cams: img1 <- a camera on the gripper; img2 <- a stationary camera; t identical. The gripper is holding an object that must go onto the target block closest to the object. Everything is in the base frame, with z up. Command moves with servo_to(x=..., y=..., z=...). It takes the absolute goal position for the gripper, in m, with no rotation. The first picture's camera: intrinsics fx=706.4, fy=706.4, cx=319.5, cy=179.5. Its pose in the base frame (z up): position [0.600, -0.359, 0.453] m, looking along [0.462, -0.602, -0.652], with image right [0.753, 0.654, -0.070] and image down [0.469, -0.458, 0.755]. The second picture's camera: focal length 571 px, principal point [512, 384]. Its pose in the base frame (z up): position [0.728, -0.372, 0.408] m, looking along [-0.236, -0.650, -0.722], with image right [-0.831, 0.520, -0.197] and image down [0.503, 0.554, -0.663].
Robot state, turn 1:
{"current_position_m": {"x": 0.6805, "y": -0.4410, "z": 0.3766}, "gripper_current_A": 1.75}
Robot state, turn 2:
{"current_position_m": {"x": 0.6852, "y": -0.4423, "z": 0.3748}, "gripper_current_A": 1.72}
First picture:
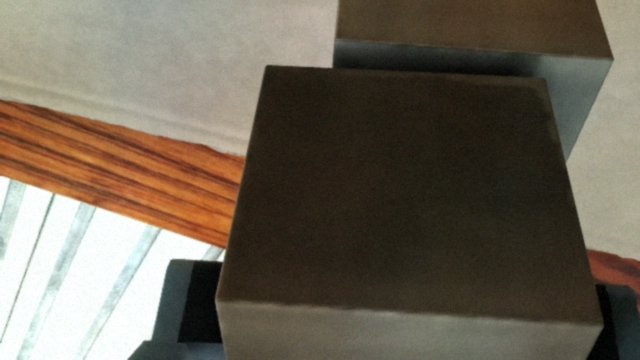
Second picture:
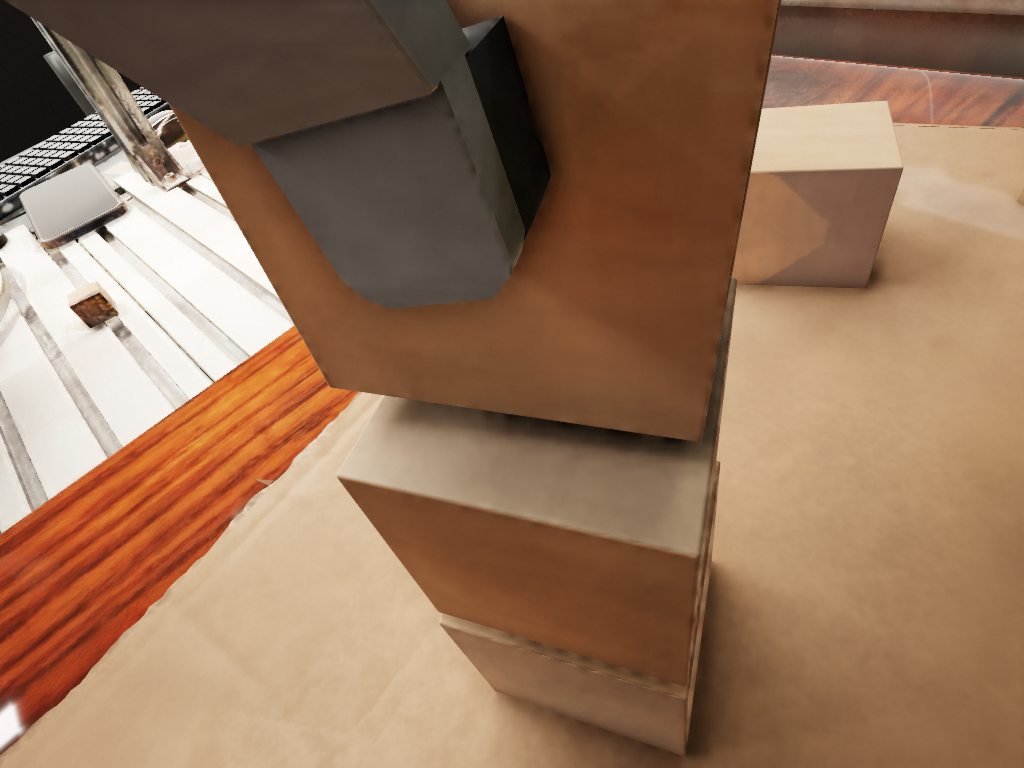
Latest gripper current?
1.72 A
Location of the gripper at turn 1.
{"x": 0.6805, "y": -0.4410, "z": 0.3766}
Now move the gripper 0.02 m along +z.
servo_to(x=0.6852, y=-0.4423, z=0.3948)
